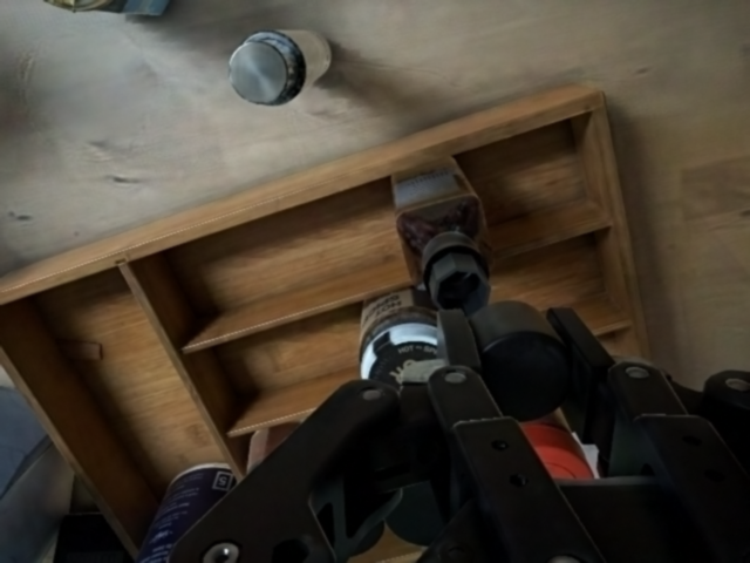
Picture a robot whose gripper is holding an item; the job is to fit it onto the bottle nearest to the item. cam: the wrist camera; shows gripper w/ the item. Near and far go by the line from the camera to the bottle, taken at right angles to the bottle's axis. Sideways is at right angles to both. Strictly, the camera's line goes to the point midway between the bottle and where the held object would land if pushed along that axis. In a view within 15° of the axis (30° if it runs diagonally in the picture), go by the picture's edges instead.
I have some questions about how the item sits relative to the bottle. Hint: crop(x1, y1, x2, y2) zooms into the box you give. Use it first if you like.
crop(410, 190, 650, 430)
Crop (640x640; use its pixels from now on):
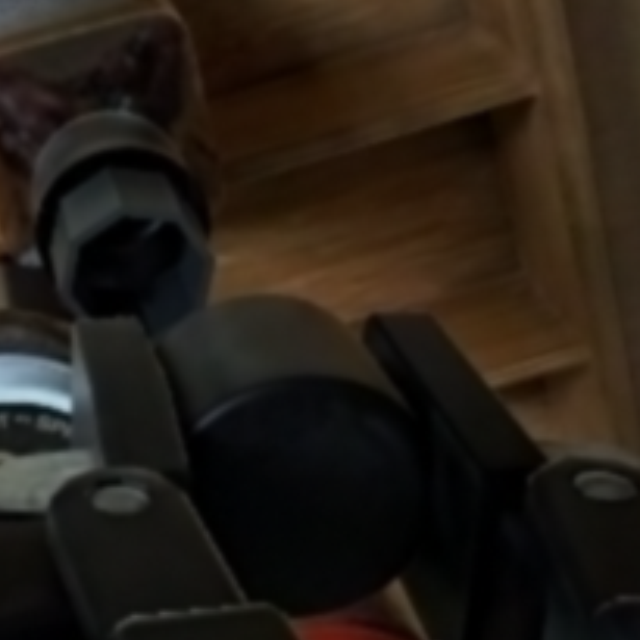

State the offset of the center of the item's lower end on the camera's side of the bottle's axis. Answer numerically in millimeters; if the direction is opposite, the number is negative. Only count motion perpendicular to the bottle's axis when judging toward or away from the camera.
4.3

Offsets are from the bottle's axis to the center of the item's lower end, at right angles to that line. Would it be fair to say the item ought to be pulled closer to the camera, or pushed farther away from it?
pushed

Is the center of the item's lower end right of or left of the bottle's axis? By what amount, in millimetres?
right, 7.8 mm

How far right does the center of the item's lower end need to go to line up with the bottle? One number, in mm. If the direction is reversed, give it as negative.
-7.8

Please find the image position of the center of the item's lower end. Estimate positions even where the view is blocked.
(255,404)

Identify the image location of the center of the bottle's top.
(137,278)

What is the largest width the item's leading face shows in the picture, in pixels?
245 px

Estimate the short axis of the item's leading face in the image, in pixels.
211 px

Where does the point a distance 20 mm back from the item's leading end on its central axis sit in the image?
(299,502)

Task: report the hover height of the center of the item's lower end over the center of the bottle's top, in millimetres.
48.6 mm

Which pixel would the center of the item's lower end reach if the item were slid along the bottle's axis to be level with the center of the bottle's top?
(182,231)
